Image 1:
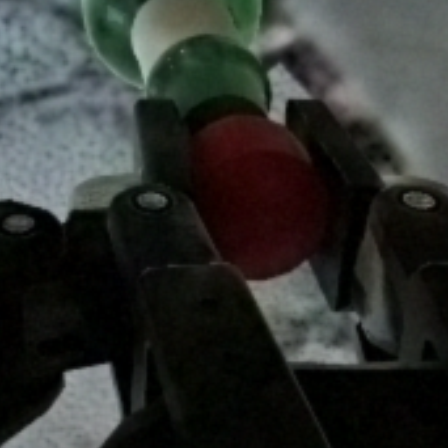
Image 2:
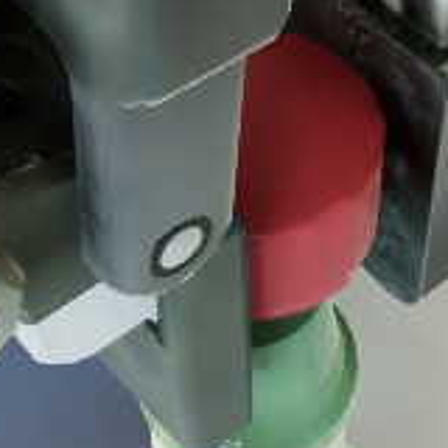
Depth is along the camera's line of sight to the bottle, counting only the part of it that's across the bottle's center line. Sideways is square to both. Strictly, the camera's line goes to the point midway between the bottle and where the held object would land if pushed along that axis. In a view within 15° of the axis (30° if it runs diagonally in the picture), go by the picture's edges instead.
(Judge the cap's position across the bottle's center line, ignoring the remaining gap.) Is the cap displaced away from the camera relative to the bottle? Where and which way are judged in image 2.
No

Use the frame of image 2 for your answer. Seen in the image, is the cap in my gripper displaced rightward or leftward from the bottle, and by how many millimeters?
Rightward, 1.7 mm

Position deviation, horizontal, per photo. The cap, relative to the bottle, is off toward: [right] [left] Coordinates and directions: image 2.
Right
